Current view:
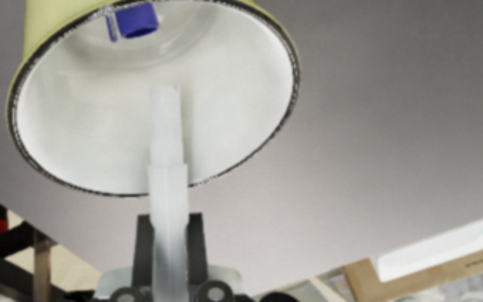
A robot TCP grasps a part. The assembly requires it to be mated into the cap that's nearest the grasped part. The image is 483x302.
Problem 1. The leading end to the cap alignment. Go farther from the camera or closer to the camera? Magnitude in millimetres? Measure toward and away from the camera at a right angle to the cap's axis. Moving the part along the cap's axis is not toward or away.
Can't tell exactly from this view: somewhere between 7.0 mm closer and 5.0 mm farther. A closer look or another angle would help.
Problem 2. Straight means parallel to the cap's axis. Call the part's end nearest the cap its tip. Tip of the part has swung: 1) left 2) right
2
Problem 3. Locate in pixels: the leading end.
[163, 87]
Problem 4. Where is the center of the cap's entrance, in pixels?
[140, 32]
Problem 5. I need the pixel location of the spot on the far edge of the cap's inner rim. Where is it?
[141, 36]
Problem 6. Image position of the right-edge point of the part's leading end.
[179, 86]
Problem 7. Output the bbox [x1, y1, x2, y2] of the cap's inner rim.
[124, 27, 157, 38]
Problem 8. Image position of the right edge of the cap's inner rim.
[157, 28]
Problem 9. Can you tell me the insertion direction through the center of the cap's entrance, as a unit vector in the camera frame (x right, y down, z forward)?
[-0.26, -0.97, 0.02]
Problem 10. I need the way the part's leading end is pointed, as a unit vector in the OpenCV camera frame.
[-0.04, -1.00, 0.02]
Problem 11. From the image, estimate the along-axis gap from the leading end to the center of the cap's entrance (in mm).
22.7
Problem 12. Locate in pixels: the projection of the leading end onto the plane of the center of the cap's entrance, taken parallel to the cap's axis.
[148, 30]
